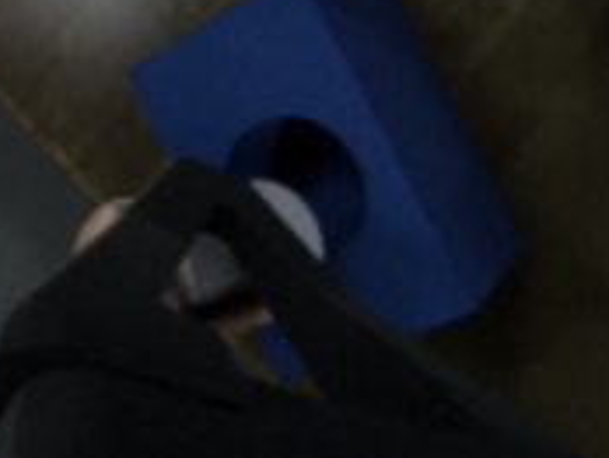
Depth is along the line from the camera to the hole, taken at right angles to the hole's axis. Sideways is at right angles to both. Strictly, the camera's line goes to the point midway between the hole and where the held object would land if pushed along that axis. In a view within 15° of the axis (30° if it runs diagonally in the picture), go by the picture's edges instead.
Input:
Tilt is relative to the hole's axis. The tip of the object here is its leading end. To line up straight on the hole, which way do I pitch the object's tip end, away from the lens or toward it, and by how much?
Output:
Away from the lens, 3°

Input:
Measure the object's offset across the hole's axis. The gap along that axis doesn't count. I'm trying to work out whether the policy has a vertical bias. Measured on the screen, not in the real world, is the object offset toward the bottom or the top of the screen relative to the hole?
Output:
Bottom

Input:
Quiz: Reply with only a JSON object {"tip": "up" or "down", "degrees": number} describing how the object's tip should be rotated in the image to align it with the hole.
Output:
{"tip": "up", "degrees": 10}

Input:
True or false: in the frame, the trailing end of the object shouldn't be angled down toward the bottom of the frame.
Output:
False

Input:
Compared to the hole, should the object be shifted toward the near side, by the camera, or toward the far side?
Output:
Toward the near side, 5.2 mm.

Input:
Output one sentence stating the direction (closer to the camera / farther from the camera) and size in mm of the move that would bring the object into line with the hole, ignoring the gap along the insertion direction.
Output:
Move it 5.2 mm closer to the camera.
